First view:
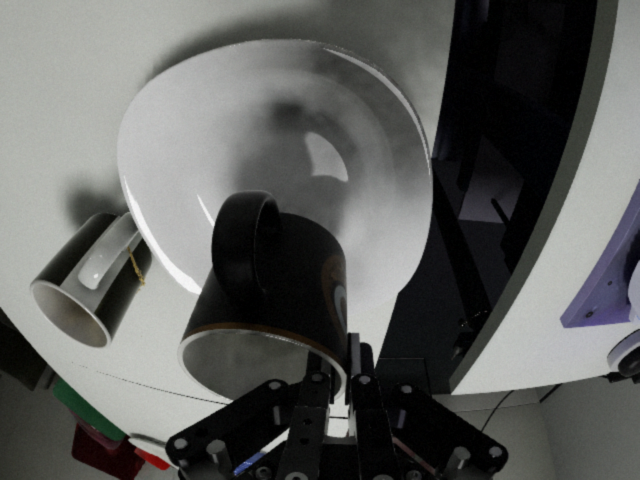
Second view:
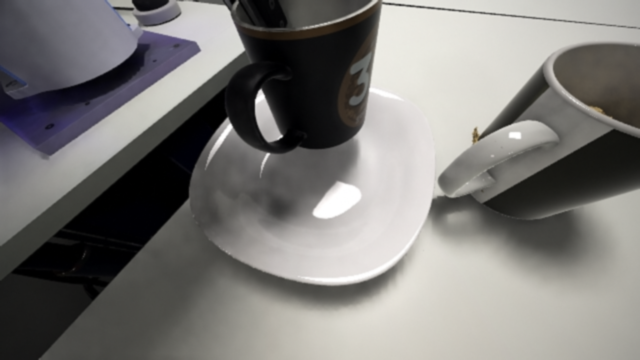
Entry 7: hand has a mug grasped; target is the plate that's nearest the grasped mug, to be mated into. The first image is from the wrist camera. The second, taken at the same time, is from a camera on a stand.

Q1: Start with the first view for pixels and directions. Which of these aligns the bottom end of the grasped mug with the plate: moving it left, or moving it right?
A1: Left

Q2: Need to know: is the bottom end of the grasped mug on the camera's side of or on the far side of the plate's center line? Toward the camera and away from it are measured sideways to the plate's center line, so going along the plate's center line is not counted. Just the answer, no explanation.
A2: Far side
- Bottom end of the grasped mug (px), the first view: (283, 263)
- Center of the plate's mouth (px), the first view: (261, 218)
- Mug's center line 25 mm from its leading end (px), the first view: (277, 289)
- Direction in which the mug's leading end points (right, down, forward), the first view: [0.06, -0.62, 0.78]
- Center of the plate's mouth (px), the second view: (316, 147)
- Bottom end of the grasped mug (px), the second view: (320, 116)
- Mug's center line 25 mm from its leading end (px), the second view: (317, 93)
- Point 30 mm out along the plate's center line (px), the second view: (311, 122)
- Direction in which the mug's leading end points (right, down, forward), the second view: [0.10, 0.50, 0.86]
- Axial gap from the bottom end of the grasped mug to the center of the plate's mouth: 4.1 mm
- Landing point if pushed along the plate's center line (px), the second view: (320, 119)
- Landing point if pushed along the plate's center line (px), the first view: (284, 259)

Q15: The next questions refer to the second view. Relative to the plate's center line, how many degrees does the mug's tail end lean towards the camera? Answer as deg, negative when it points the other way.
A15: -1

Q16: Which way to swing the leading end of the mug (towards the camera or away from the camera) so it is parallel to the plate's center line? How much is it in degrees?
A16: 1° away
